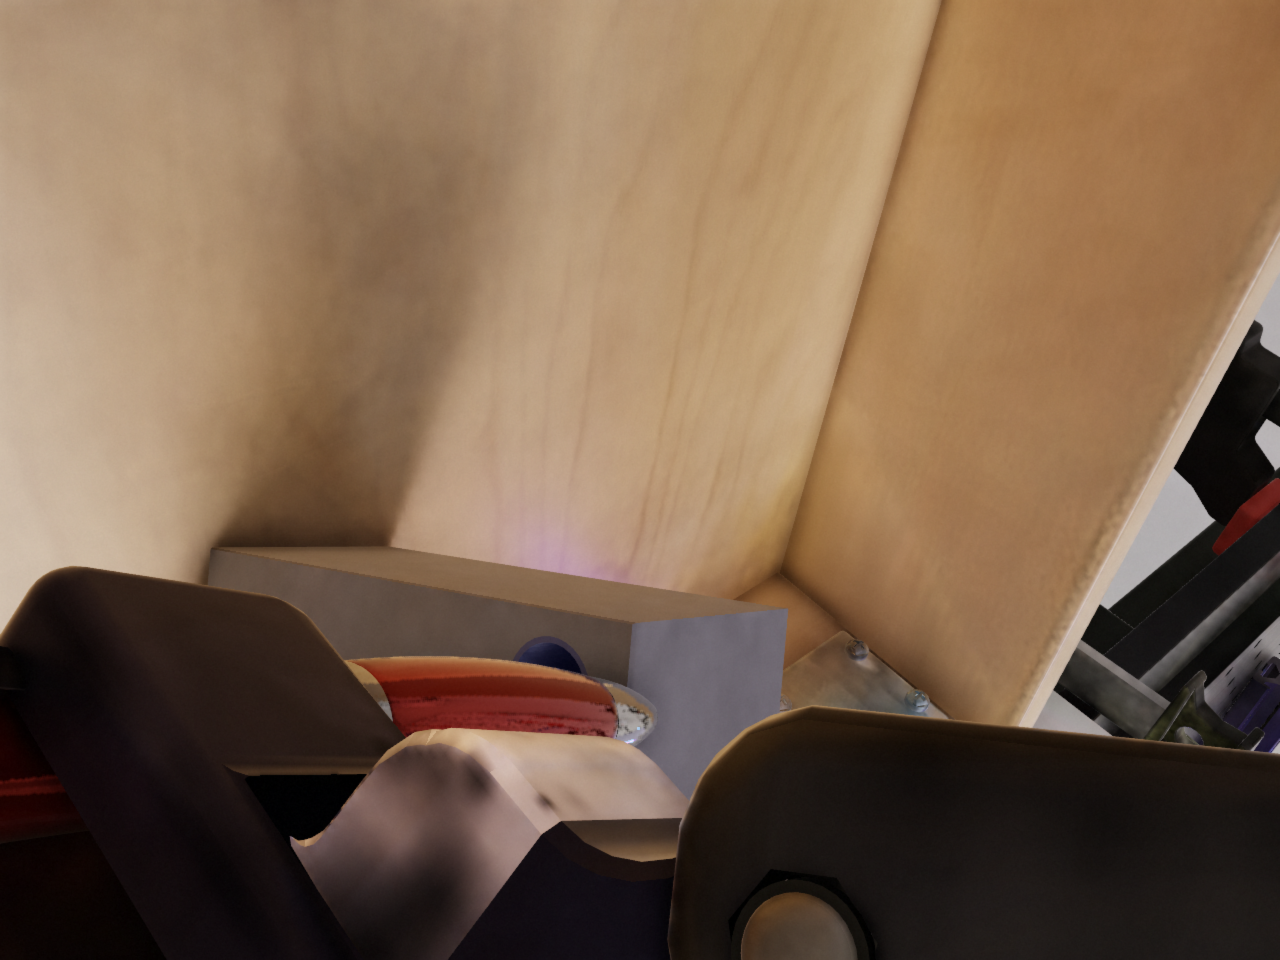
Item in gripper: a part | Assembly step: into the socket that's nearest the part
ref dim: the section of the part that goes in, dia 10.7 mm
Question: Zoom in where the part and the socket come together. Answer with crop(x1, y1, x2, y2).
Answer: crop(400, 370, 990, 960)
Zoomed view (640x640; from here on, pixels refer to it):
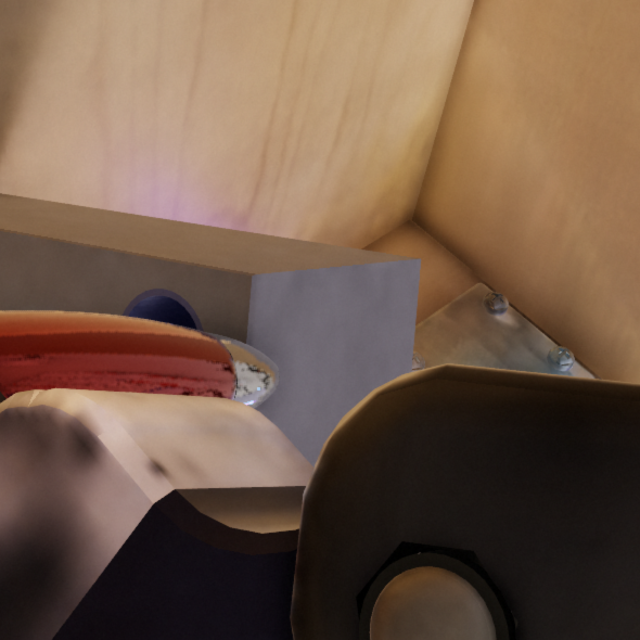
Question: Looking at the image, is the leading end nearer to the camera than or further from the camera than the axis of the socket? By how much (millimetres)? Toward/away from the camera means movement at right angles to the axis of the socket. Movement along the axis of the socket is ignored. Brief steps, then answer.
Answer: Leading end at (266, 376), socket at (160, 346)
Gap along the axis ≈ 2.0 mm
Pushed straight in, it lands at (276, 374)
Its miss has a component of 109.9 px nearer to the camera
Scale that way ≈ 6.78 px/mm
Offset = 109.9 / 6.78 = 16.2 mm
Answer: 16.2 mm nearer
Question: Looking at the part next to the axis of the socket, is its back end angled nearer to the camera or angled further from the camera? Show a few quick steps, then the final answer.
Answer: Leading end at (266, 376)
30 mm back along its center line: (108, 386)
If it were straight, that would be at (79, 414)
The difference has a component of 30.4 px nearer to the camera
At about 7.96 px/mm, that's 30.4 / 7.96 = 3.8 mm
Its back end leans asin(3.8 / 30) = 7° that way, so its leading end points further from the camera
Answer: nearer
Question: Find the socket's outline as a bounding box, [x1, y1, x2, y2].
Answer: [121, 295, 200, 397]
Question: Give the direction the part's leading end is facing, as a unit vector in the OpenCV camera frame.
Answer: [0.49, 0.14, 0.86]
